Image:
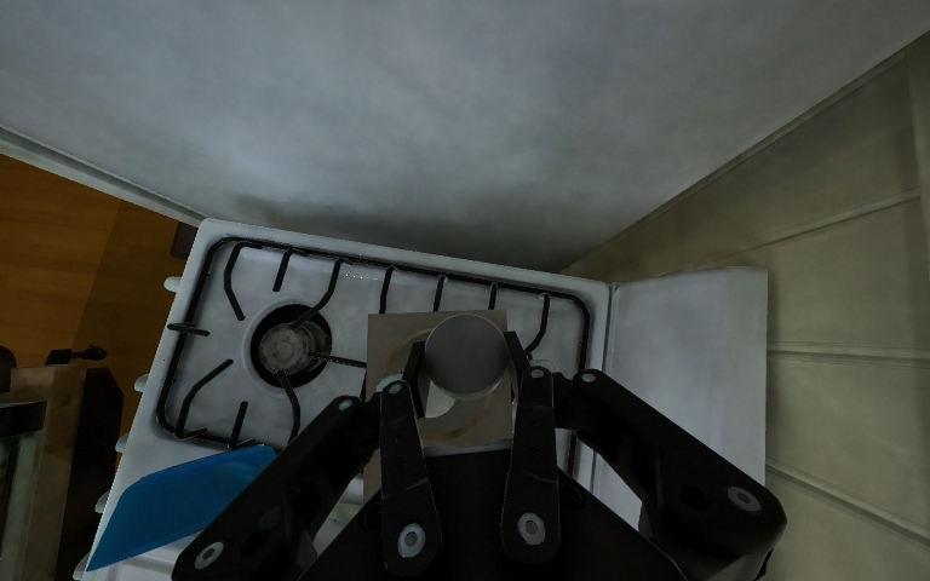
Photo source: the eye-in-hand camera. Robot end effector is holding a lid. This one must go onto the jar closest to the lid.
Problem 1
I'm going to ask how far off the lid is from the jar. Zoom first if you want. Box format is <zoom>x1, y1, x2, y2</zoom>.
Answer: <zoom>370, 260, 610, 500</zoom>
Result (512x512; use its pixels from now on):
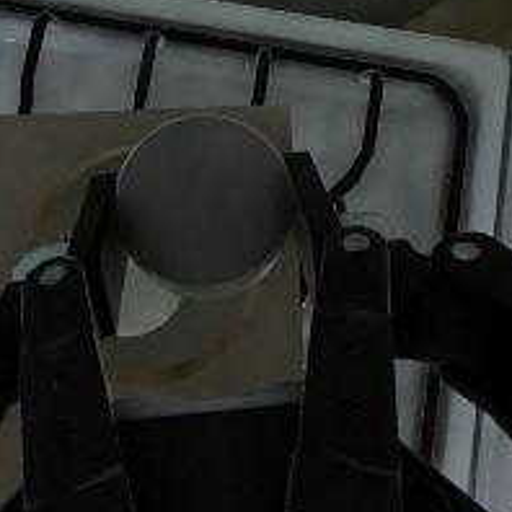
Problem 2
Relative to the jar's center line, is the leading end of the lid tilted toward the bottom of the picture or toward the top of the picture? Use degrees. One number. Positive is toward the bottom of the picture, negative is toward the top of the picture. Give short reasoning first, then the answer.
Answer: Leading end at [205, 210]
10 mm back along its center line: [203, 199]
If it were straight, that would be at [204, 214]
The difference has a component of 14.9 px toward the top of the picture
At about 4.12 px/mm, that's 14.9 / 4.12 = 3.6 mm
Its back end leans asin(3.6 / 10) = 21° that way, so its leading end points toward the bottom of the picture
=> 21
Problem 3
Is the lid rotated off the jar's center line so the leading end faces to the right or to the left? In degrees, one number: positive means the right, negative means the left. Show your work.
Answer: Leading end at [205, 210]
10 mm back along its center line: [203, 199]
If it were straight, that would be at [204, 214]
The difference has a component of 1.1 px to the left
At about 4.02 px/mm, that's 1.1 / 4.02 = 0.3 mm
Its back end leans asin(0.3 / 10) = 2° that way, so its leading end points to the right
=> 2
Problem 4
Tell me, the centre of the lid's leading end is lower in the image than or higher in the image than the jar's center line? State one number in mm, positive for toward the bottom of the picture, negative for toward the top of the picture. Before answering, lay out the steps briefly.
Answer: Leading end at [205, 210], jar at [125, 272]
Gap along the axis ≈ 32.8 mm
Pushed straight on, it lands at [206, 199]
Its miss has a component of 72.6 px toward the top of the picture
Scale that way ≈ 3.25 px/mm
Offset = 72.6 / 3.25 = 22.3 mm
=> -22.3
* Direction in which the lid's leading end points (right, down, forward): [0.05, 0.49, 0.87]
